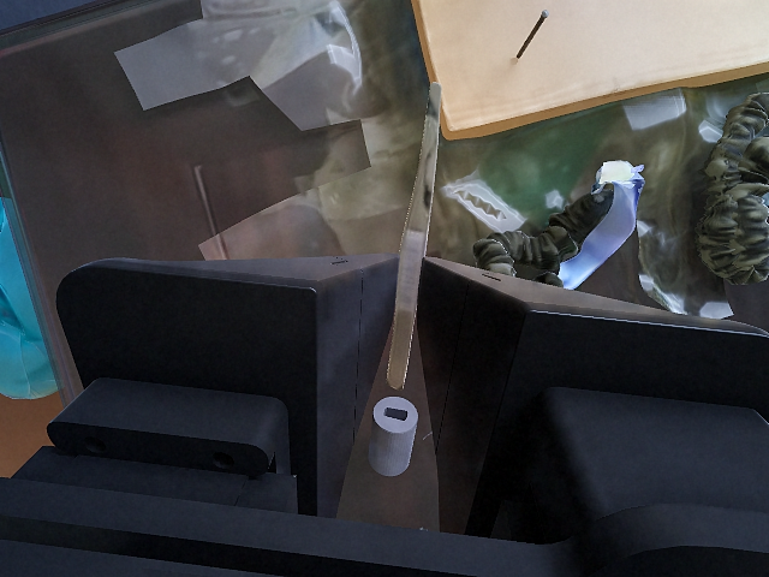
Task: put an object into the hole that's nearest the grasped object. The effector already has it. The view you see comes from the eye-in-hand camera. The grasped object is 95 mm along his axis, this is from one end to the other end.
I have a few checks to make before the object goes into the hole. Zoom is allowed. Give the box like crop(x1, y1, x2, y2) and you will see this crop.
crop(300, 320, 470, 490)
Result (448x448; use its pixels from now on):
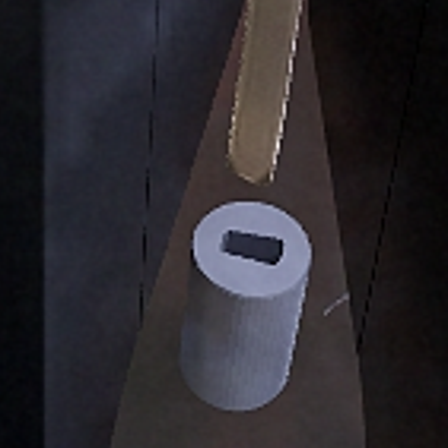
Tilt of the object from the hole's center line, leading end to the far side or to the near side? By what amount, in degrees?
0°
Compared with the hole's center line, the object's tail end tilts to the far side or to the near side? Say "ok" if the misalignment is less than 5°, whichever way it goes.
ok
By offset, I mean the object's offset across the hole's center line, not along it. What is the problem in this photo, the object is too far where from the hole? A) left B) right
A
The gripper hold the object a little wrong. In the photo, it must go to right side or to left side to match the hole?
Right side
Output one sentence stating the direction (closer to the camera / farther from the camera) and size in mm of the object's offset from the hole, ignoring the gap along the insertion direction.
The object is 4.0 mm closer to the camera.
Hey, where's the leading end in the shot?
x=249, y=181
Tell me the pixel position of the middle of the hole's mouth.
x=251, y=246
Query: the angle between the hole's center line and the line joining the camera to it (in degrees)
40
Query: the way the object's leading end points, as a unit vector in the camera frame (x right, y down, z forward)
[-0.08, 0.83, 0.55]
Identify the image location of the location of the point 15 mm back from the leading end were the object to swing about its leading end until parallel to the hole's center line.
x=262, y=96
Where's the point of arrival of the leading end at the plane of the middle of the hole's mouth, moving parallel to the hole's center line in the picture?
x=237, y=267
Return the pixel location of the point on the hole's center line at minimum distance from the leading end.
x=264, y=161
